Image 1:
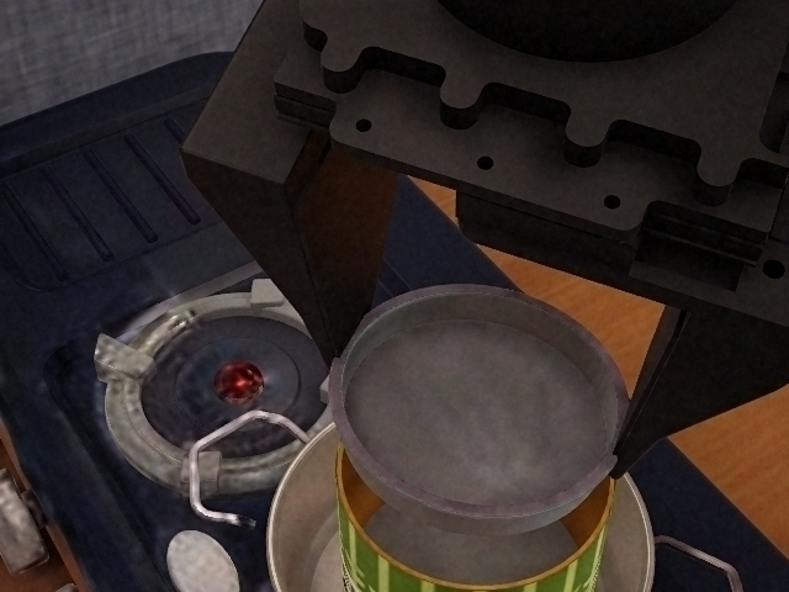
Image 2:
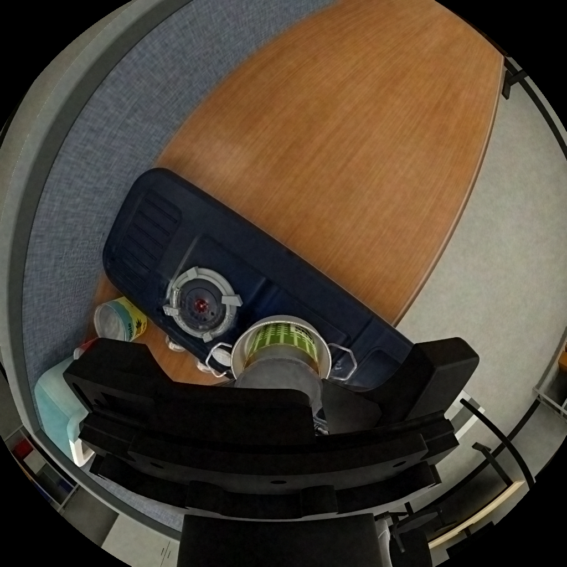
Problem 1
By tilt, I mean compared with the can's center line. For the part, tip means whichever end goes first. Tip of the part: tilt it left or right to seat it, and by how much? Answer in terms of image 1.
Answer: Right by 4°
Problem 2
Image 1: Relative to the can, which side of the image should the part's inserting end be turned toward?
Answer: Right
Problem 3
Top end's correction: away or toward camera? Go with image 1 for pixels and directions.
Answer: toward
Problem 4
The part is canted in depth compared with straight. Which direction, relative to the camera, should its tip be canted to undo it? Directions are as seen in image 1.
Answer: Away from the camera
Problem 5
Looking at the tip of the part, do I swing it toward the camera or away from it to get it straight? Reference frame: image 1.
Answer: Away
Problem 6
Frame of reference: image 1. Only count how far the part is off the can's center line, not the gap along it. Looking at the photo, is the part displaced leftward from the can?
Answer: Yes
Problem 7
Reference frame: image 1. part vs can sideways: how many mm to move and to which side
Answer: 1.1 mm, right
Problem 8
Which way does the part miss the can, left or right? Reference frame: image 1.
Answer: left
